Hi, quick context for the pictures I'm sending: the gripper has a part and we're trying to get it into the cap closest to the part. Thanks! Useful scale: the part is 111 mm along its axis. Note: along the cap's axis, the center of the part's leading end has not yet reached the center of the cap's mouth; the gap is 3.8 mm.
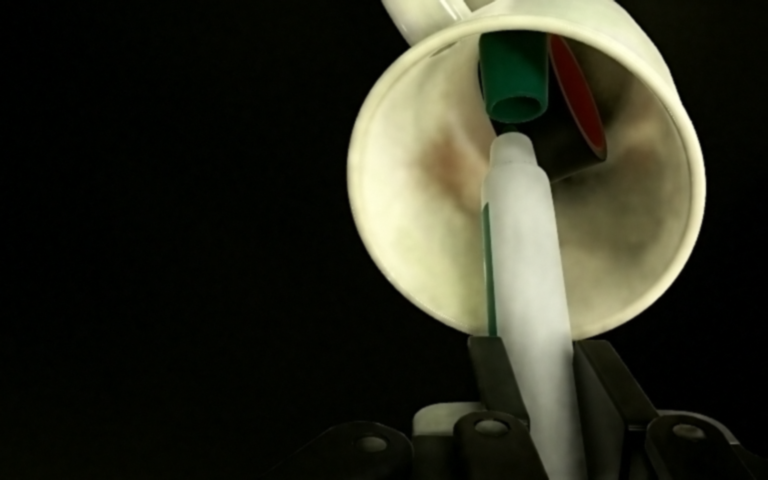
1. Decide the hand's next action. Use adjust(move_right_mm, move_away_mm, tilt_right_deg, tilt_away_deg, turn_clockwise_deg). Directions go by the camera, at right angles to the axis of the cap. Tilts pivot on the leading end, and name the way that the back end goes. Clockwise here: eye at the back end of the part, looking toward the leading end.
adjust(2.0, -3.9, -3, 19, 0)
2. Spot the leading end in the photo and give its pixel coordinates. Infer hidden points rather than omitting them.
(509, 128)
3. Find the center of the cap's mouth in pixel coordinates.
(516, 109)
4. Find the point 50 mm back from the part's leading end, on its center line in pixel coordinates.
(523, 273)
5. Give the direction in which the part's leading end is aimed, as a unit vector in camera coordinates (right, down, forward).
[0.04, -0.76, 0.64]
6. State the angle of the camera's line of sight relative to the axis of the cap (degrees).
61°
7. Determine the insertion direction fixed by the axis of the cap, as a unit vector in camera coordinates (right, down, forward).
[0.04, -0.94, 0.35]
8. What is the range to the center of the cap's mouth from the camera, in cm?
22.6 cm
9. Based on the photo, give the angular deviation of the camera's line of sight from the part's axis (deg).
42°
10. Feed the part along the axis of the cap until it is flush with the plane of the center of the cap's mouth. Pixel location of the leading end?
(509, 116)
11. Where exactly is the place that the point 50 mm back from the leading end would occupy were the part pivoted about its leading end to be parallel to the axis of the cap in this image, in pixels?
(512, 305)
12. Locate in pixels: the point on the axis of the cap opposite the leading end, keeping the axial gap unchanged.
(516, 121)
